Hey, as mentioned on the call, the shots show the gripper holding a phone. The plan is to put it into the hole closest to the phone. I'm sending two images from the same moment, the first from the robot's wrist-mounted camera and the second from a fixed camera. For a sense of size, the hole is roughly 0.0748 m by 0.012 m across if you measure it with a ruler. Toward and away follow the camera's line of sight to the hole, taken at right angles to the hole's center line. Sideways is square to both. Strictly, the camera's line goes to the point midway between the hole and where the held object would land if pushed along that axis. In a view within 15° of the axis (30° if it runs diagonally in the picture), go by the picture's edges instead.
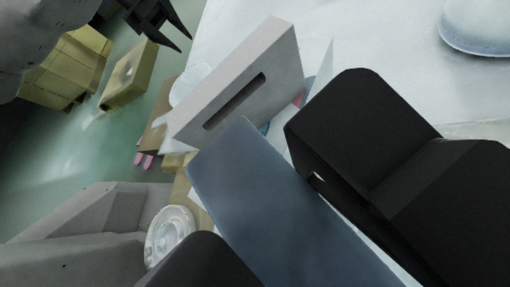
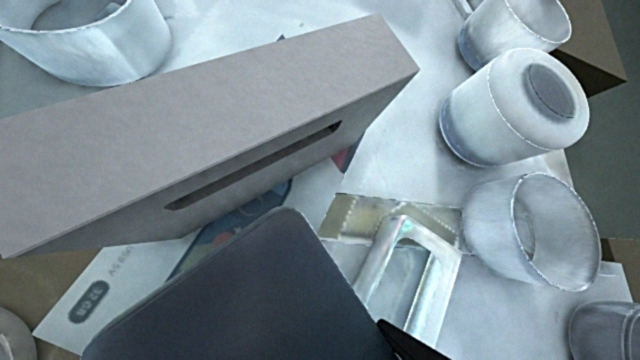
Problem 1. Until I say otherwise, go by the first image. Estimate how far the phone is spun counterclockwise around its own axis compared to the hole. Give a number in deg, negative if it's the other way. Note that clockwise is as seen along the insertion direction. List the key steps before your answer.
Across its leading end, its midline runs from (187, 165) to (238, 116)
Matched to the hole, that would run from (188, 165) to (237, 115)
So it's rolled about 1° clockwise
=> -1

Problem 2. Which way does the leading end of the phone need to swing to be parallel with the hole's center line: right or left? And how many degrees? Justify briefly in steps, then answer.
Leading end at (212, 141)
50 mm back along its center line: (246, 186)
If it were straight, that would be at (236, 189)
The difference has a component of 9.1 px right
At about 1.41 px/mm, that's 9.1 / 1.41 = 6.5 mm
Its tail end leans asin(6.5 / 50) = 7° that way, so its leading end points left
=> 7 degrees right

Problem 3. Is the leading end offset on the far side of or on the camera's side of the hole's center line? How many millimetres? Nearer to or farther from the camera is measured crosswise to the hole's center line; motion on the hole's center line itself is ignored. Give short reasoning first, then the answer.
The first image: leading end at (212, 141), hole at (234, 103)
The second image: leading end at (201, 259), hole at (267, 161)
Let g be the gap along the axis, d the offset away from the first image's camera, and s the offset to the right in the first image
s ≈ -34.5 mm
In the first image it looks 13.6 mm out along the axis: 0.65 g + 0.75 d + 0.14 s = 13.6
In the second image it looks 17.3 mm out along the axis: 0.95 g + 0.29 d + 0.12 s = 17.3
Solving: g = 20.5 mm, d = 6.8 mm
=> 6.8 mm to the far side

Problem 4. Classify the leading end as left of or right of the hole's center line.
Left

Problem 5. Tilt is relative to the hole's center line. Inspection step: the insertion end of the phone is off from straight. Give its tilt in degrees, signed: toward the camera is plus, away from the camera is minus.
11°

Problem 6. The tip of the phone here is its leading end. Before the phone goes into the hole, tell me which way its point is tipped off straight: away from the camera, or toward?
Toward
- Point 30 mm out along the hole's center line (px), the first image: (248, 122)
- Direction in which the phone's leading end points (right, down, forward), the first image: [-0.62, -0.69, 0.36]
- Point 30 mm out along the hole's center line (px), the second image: (305, 225)
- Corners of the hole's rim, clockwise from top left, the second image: (159, 208), (343, 118), (335, 131), (178, 211)
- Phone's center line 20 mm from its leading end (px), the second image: (237, 305)
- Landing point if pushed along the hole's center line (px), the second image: (172, 205)
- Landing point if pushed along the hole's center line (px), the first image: (205, 126)

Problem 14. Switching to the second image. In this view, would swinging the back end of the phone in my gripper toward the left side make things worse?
No

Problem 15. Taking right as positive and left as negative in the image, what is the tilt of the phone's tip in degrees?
-6°

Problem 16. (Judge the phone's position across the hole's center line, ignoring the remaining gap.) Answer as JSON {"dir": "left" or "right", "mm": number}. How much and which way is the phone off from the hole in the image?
{"dir": "left", "mm": 35.2}

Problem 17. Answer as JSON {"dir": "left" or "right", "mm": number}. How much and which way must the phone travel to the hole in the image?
{"dir": "right", "mm": 35.2}
